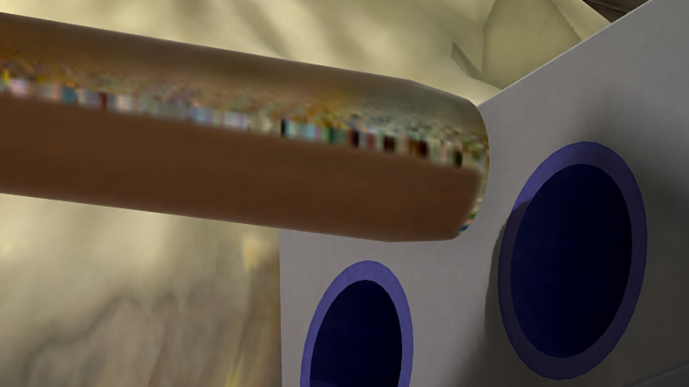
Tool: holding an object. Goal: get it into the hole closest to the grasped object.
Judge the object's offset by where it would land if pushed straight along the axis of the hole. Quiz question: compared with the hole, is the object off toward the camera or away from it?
Away from it
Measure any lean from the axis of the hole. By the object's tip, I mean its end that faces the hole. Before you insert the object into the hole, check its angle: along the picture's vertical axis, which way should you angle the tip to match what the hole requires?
Down
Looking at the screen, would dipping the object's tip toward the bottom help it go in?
Yes
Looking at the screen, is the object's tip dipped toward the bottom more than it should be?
No
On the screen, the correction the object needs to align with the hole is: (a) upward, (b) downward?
(b) downward
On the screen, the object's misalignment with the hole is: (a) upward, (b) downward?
(a) upward
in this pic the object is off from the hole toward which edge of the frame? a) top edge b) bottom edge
a
